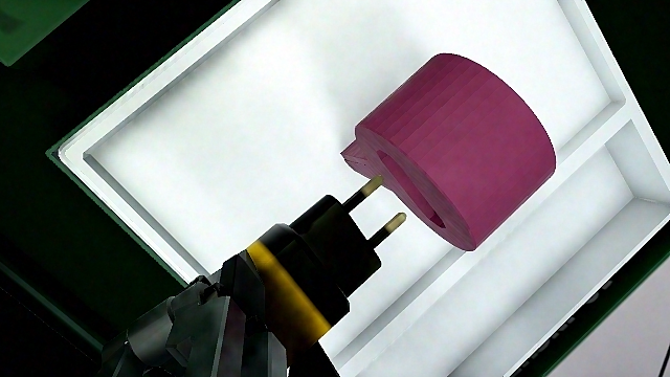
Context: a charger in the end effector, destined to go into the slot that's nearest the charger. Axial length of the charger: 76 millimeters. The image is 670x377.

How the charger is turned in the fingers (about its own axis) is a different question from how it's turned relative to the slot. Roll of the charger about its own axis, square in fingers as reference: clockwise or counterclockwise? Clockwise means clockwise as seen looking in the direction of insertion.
clockwise

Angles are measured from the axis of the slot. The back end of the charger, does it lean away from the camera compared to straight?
No

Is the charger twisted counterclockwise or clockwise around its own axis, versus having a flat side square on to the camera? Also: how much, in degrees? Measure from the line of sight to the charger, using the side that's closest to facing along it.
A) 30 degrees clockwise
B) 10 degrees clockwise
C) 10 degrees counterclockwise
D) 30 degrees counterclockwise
A

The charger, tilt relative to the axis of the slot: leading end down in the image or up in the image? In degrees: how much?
down, 1 degree

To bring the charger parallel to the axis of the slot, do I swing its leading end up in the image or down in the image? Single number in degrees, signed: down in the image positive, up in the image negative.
-1
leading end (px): (393, 196)
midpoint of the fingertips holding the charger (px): (272, 295)
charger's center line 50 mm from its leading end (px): (289, 287)
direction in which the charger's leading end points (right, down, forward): [0.75, -0.63, 0.22]
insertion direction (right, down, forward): [0.74, -0.67, 0.10]
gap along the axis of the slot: 6 mm
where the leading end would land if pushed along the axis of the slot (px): (406, 184)
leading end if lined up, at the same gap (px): (398, 201)
